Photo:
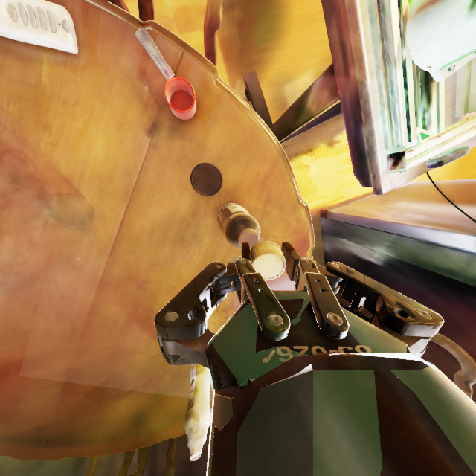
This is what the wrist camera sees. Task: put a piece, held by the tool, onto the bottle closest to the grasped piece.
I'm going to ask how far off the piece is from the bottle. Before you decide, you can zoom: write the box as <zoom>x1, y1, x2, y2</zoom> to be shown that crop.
<zoom>210, 200, 310, 300</zoom>
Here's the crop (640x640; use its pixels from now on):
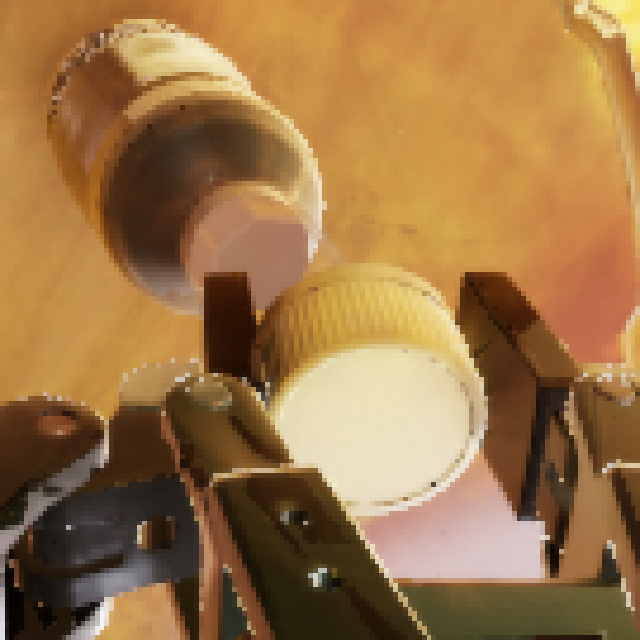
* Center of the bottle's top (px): [274, 281]
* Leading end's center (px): [353, 354]
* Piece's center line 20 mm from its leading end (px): [375, 435]
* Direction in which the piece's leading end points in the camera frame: [-0.01, -0.47, 0.88]
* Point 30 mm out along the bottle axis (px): [322, 338]
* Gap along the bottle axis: 35.2 mm
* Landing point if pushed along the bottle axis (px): [292, 284]
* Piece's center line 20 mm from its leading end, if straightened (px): [400, 408]
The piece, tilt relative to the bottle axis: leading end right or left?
Right
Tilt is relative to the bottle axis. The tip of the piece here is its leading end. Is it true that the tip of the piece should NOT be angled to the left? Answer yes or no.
no
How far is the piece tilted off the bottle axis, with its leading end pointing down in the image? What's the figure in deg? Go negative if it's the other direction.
-12
